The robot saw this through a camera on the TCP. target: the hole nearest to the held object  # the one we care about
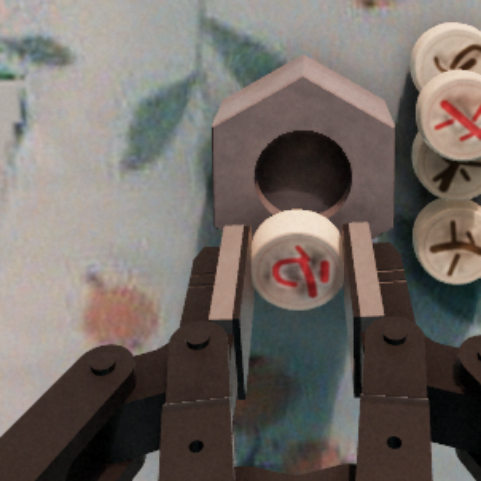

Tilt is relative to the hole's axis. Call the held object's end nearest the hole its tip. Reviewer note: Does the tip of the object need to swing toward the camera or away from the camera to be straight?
The tip needs to swing 12° away from the camera.
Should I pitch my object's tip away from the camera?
Yes.
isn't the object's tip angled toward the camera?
yes
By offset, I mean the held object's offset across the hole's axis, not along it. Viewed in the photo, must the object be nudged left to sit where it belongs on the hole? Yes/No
No
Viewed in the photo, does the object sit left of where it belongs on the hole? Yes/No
Yes
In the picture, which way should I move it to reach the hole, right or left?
right
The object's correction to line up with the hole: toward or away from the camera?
Toward
